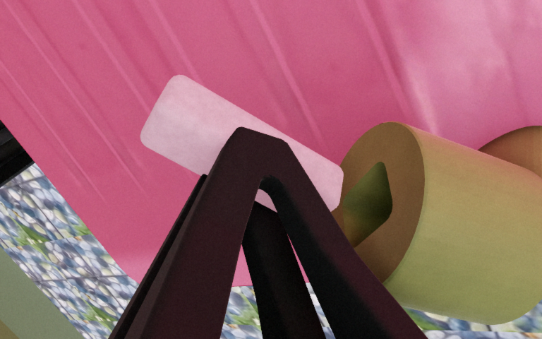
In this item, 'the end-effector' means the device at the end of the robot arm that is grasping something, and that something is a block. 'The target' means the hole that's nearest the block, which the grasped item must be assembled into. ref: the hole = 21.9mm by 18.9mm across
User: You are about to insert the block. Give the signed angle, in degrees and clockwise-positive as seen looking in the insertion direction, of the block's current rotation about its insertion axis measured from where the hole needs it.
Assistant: +4°

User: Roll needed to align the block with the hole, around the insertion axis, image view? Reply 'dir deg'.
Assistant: ccw 4

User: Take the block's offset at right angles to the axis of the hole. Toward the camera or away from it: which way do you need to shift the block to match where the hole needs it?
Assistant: Away

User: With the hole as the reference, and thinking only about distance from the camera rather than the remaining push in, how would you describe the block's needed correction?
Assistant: Further from the camera

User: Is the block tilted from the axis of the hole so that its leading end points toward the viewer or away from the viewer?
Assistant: Toward

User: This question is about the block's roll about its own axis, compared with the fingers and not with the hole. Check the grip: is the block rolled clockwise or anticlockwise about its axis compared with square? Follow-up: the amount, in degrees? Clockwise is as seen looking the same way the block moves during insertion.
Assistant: 2° clockwise

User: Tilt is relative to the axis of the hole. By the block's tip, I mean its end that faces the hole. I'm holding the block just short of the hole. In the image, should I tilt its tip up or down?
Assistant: Up

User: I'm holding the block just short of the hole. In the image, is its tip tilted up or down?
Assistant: Down

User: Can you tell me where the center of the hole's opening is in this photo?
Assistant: (365, 205)

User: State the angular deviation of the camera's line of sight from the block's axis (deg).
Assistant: 67

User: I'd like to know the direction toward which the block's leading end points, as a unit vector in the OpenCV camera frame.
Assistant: [0.84, 0.47, 0.25]

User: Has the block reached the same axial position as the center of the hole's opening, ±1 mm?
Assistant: No

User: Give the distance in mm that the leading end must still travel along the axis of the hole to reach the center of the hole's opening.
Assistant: 12.1 mm

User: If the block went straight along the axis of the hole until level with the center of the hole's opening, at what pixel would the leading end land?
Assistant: (365, 213)

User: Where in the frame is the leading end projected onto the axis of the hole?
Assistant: (326, 194)

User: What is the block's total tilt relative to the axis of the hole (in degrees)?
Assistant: 13
